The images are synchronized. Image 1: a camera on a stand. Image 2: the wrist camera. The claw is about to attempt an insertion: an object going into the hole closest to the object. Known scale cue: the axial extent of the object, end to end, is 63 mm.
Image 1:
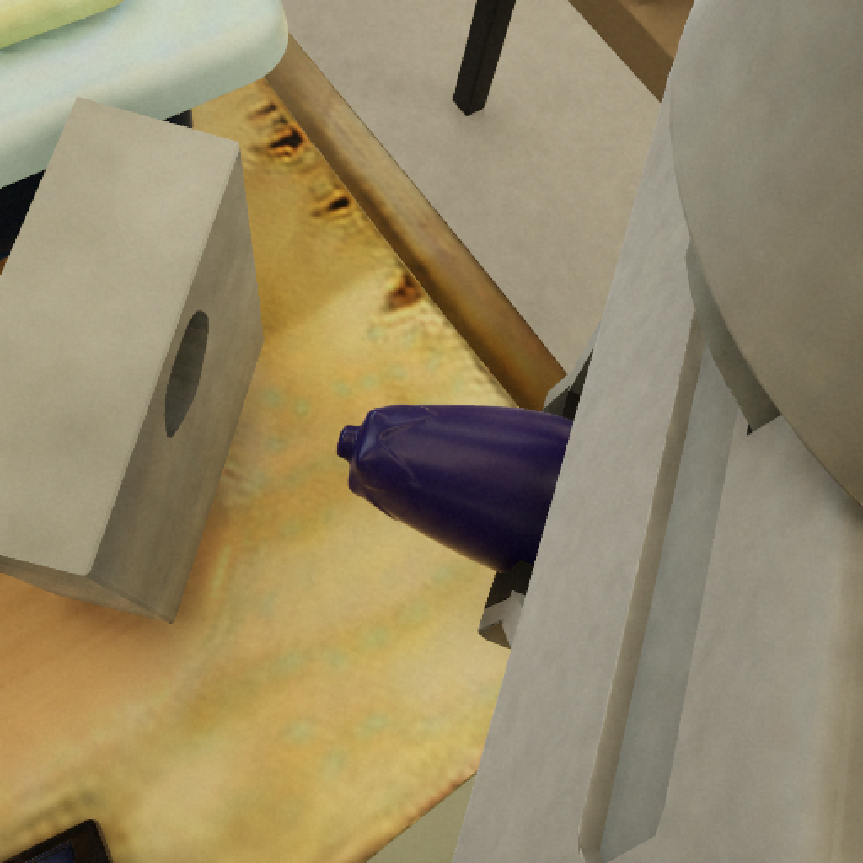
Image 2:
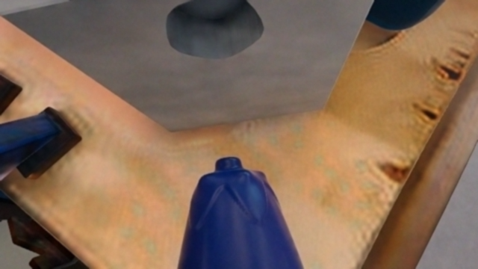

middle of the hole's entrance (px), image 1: (187, 372)
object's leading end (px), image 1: (338, 439)
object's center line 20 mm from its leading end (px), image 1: (429, 465)
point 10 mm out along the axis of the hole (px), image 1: (236, 386)
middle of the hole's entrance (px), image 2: (214, 32)
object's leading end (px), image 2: (227, 157)
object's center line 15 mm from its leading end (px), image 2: (233, 213)
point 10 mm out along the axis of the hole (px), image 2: (218, 66)
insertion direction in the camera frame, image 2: [-0.11, -0.96, 0.27]
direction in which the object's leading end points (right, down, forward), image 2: [-0.11, -0.97, 0.22]
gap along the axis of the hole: 31.4 mm
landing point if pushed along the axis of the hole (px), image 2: (217, 57)
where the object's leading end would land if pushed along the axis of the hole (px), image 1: (191, 400)
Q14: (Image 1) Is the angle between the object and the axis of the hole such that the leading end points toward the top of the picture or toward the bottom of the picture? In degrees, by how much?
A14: 1° up
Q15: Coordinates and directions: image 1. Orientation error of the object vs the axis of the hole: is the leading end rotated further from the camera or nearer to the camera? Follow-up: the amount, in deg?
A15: 2° nearer
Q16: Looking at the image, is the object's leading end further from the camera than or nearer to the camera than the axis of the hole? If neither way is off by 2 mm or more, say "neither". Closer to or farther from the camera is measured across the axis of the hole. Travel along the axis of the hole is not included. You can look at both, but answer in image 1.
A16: further
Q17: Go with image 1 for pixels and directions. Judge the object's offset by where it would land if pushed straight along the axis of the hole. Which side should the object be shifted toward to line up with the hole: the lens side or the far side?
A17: the lens side
